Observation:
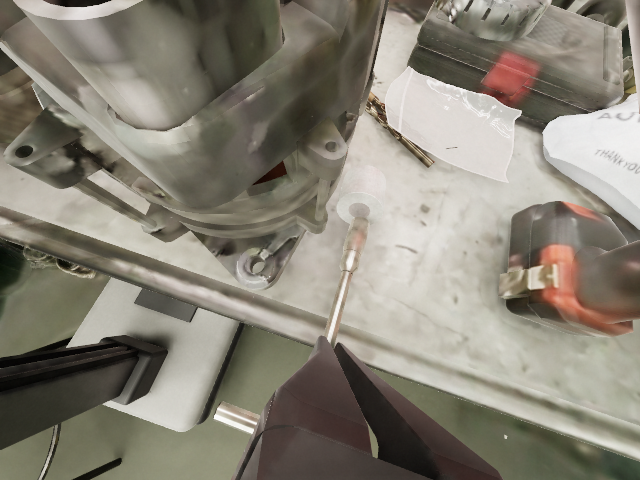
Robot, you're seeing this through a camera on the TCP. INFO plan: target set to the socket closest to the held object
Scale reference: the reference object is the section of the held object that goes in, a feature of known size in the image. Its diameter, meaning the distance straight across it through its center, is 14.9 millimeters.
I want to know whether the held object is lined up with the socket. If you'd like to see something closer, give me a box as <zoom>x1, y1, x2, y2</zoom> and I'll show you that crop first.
<zoom>300, 170, 400, 270</zoom>
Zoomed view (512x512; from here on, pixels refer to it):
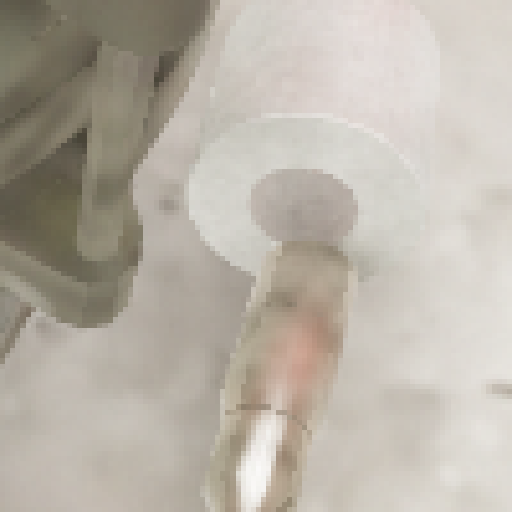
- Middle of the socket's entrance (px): (302, 208)
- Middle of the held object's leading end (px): (310, 270)
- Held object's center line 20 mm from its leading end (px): (282, 374)
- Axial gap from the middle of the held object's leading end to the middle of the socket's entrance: 1.7 mm
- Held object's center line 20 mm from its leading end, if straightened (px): (291, 375)
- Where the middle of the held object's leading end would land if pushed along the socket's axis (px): (311, 262)

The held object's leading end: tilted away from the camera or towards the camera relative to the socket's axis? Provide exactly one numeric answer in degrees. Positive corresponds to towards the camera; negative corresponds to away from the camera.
1

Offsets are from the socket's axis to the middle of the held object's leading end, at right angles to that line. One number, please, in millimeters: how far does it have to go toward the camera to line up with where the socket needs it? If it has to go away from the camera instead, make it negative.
+10.9 mm
